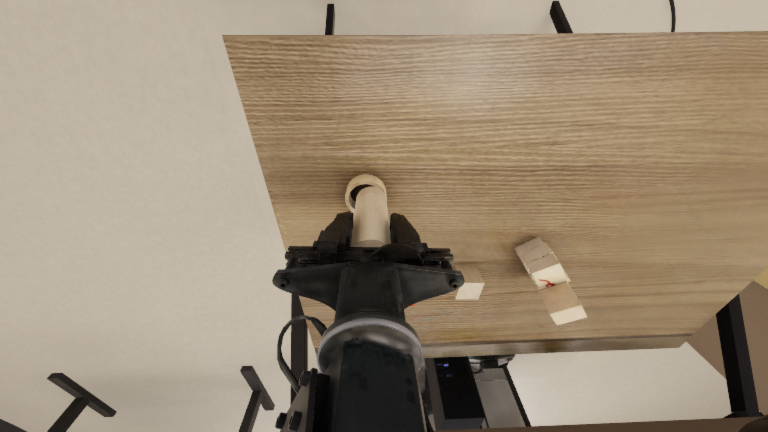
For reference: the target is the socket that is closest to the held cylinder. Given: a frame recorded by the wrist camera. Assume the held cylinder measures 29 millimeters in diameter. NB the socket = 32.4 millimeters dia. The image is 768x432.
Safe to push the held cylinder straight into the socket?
Not yet. Swing the held cylinder's tail end 5° away from the viewer, pivoting on its leading end. Move the held cylinder 5.3 mm to the left and 2.0 mm away from the viewer. Then slide it straight in.
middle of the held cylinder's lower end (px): (371,200)
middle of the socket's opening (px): (365,199)
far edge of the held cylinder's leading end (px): (370,213)
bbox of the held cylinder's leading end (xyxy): [356, 186, 386, 213]
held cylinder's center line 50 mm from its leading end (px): (371,226)
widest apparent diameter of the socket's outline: 33 px
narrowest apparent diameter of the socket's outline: 29 px
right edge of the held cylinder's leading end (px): (386,201)
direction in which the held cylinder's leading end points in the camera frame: [-0.04, -0.47, 0.88]
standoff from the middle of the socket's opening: 4.9 mm
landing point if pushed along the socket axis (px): (371,198)
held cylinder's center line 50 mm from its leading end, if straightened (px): (370,231)
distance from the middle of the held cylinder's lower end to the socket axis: 5.6 mm
